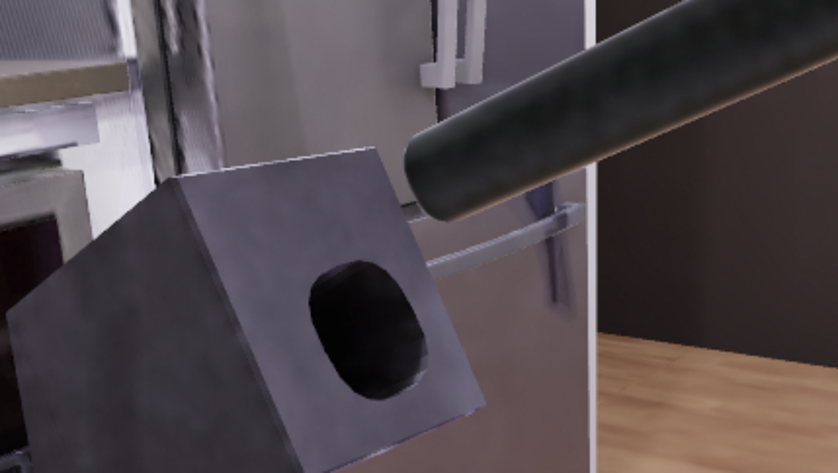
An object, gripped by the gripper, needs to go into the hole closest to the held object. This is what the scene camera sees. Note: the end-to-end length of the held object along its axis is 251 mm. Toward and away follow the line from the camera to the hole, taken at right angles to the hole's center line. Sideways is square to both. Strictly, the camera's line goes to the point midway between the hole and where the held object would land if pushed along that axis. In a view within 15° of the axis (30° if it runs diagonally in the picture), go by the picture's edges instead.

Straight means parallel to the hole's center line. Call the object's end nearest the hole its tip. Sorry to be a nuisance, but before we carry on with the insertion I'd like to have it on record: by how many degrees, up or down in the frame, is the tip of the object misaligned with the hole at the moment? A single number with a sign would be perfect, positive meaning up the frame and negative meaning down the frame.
+7°
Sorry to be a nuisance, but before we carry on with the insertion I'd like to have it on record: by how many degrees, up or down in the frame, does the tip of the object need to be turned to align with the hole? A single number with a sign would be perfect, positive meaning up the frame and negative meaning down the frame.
-7°
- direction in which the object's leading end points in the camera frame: [-0.73, 0.20, 0.66]
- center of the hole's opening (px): (370, 329)
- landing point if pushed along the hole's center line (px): (322, 251)
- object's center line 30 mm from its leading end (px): (755, 31)
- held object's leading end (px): (429, 181)
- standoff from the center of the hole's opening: 14.6 mm
